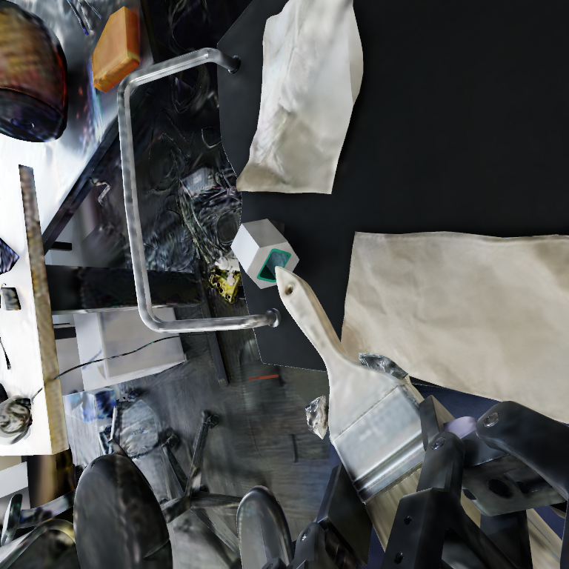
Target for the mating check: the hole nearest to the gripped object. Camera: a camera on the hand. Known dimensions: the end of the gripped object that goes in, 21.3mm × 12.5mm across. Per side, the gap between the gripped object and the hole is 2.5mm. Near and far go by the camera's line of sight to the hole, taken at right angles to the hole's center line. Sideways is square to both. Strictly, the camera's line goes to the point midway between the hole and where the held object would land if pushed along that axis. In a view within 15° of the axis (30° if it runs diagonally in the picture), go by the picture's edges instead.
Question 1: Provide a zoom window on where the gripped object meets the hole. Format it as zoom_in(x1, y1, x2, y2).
zoom_in(220, 240, 370, 390)
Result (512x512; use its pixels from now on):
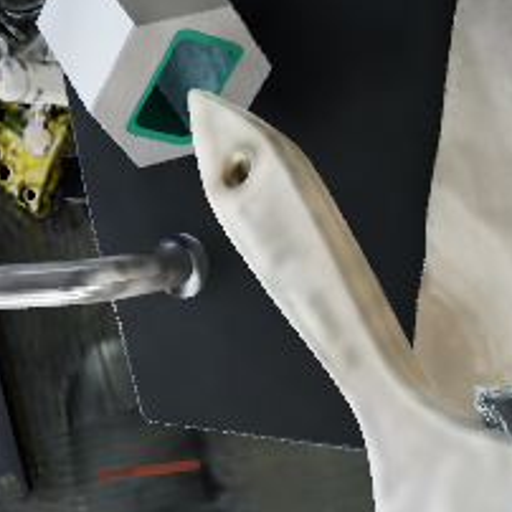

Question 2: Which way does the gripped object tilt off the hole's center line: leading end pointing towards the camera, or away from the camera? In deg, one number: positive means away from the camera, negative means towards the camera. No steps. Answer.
-1

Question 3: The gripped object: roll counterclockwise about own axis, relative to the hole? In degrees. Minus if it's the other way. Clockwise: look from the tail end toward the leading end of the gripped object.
-10

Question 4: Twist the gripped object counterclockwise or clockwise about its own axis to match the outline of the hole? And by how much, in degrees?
10° counterclockwise

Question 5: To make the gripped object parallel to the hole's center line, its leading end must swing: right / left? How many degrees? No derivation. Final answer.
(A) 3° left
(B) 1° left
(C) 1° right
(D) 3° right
A

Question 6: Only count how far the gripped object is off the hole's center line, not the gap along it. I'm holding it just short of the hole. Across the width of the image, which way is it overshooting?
To the right.

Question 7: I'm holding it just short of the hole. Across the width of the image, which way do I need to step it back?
To the left.

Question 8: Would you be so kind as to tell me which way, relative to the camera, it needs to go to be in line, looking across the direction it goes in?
Away from the camera

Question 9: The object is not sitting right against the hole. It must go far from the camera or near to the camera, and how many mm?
Far from the camera, by 4.2 mm.
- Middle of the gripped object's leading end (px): (207, 98)
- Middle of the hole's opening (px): (184, 89)
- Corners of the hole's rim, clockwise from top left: (180, 36), (237, 53), (188, 138), (131, 125)
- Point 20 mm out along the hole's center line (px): (218, 135)
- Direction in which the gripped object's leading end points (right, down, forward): [-0.38, -0.61, 0.69]
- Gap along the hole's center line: 12.1 mm
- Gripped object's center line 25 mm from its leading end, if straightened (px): (253, 159)
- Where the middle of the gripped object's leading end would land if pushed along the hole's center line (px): (186, 71)
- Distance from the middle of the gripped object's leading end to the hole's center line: 5.2 mm
